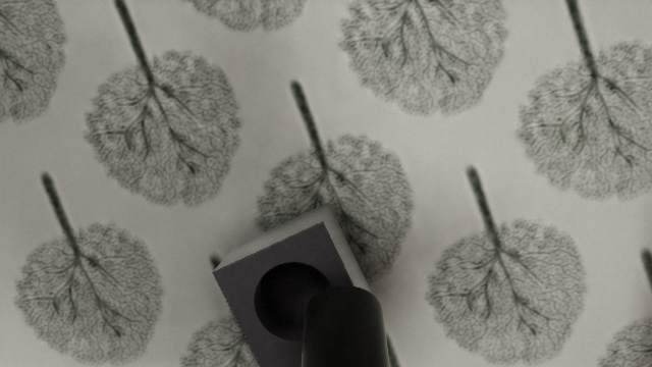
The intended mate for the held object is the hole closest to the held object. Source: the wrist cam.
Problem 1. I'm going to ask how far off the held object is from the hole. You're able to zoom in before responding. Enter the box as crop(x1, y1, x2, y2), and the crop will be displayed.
crop(190, 57, 500, 367)
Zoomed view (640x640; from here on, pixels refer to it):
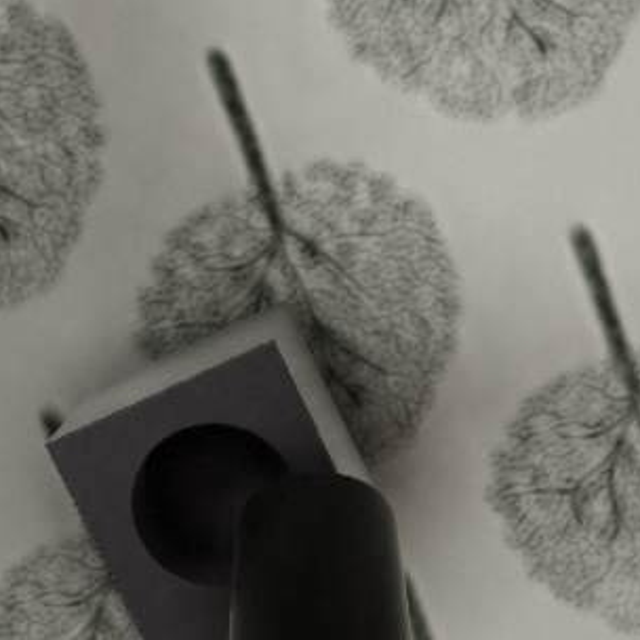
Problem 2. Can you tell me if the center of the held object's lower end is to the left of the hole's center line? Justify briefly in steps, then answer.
Leading end at (316, 533), hole at (214, 505)
Gap along the axis ≈ 6.0 mm
Pushed straight in, it lands at (317, 516)
Its miss has a component of 103.1 px to the right
Scale that way ≈ 7.67 px/mm
Offset = 103.1 / 7.67 = 13.4 mm
So: no
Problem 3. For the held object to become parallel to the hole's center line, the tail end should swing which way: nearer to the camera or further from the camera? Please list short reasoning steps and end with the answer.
If it were straight, the held object would be seen about 21° from end-on
It's seen about 44° from end-on
Its tail end leans 44 - 21 = 23° further from the camera, so its leading end points nearer to the camera
So: nearer
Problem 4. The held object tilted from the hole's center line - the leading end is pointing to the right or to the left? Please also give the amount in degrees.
left, 6°
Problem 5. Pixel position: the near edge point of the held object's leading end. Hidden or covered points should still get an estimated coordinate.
(333, 471)
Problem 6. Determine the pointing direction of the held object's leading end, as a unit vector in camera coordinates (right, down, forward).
[0.01, -0.51, 0.86]
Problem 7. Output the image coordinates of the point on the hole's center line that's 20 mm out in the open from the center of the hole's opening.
(195, 565)
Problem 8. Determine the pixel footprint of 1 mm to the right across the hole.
7.6
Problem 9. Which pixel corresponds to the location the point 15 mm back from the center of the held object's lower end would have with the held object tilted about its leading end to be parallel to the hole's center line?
(314, 581)
